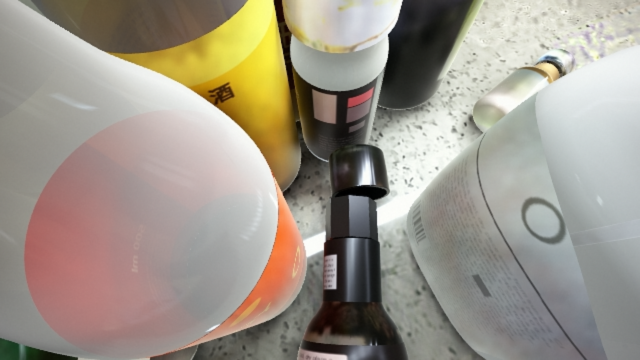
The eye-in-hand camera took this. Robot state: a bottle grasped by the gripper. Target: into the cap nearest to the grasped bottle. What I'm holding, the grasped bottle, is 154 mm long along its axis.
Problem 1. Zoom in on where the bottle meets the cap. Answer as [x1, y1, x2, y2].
[240, 110, 490, 360]
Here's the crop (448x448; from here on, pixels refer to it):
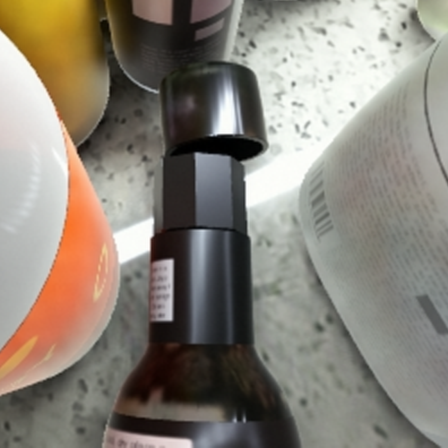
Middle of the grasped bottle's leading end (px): [198, 166]
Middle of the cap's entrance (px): [216, 152]
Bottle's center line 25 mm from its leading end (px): [199, 247]
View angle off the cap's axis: 74°
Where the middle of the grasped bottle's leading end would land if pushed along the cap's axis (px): [197, 152]
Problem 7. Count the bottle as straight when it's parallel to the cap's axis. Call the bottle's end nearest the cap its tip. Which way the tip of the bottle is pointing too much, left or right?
It points too much to the right.
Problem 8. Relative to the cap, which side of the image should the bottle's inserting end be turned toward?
Left
